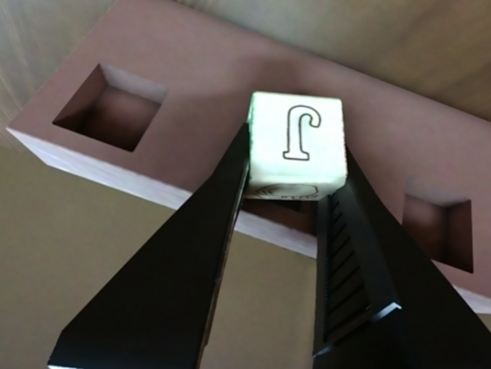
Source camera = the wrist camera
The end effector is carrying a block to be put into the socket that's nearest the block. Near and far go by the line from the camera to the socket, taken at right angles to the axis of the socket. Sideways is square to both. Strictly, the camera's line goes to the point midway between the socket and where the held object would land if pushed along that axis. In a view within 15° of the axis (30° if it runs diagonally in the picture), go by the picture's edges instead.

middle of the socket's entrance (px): [280, 164]
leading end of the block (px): [282, 161]
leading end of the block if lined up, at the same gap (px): [282, 161]
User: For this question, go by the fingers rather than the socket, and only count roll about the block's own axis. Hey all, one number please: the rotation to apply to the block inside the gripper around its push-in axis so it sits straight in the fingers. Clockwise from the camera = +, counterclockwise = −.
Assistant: 7°
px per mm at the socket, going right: 2.5
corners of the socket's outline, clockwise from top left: [256, 119], [324, 144], [307, 215], [229, 187]
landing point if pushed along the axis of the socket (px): [280, 164]
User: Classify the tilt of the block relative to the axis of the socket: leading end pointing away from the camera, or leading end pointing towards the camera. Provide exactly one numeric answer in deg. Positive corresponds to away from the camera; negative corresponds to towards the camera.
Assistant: +4
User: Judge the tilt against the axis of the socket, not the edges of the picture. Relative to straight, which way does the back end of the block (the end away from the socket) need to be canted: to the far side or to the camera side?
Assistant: Far side
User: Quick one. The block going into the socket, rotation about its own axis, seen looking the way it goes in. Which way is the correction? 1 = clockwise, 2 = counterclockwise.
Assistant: 1
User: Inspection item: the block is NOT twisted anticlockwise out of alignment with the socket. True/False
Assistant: False
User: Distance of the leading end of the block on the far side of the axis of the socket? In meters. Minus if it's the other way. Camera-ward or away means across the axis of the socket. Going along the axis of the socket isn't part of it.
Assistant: +0.0002
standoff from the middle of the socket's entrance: 0.0040 m
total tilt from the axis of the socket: 4°
